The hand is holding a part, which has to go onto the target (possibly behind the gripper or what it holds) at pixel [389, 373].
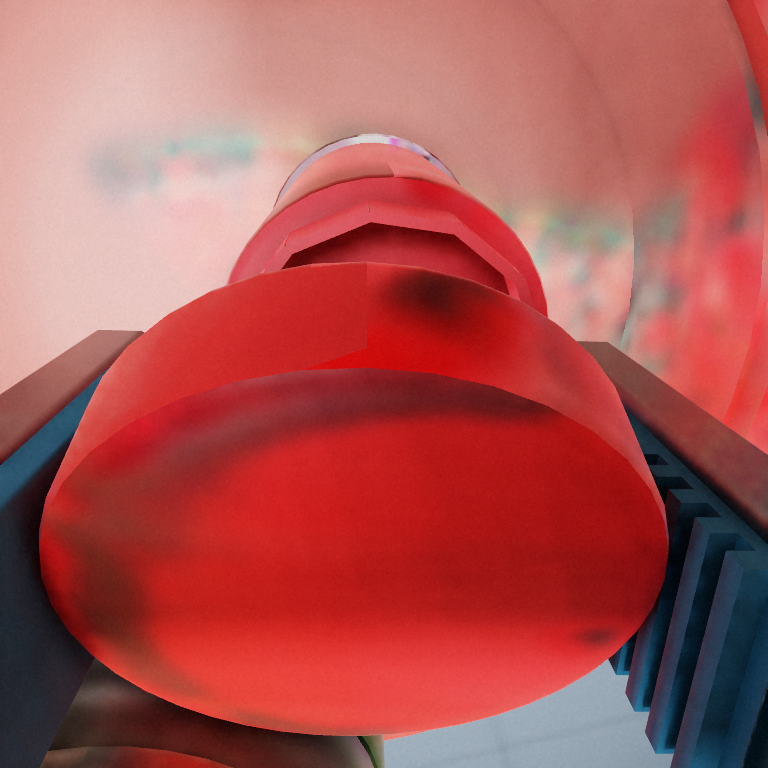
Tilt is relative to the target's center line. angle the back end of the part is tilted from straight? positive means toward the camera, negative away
-15.4°
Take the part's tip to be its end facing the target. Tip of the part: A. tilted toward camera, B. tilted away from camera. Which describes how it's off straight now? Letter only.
A
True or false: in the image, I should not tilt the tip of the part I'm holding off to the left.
False
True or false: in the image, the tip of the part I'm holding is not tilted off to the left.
True
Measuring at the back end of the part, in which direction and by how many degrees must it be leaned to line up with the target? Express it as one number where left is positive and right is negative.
-1.8°
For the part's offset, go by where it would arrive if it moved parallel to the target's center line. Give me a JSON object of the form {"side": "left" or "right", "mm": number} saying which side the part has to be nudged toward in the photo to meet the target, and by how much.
{"side": "right", "mm": 4.0}
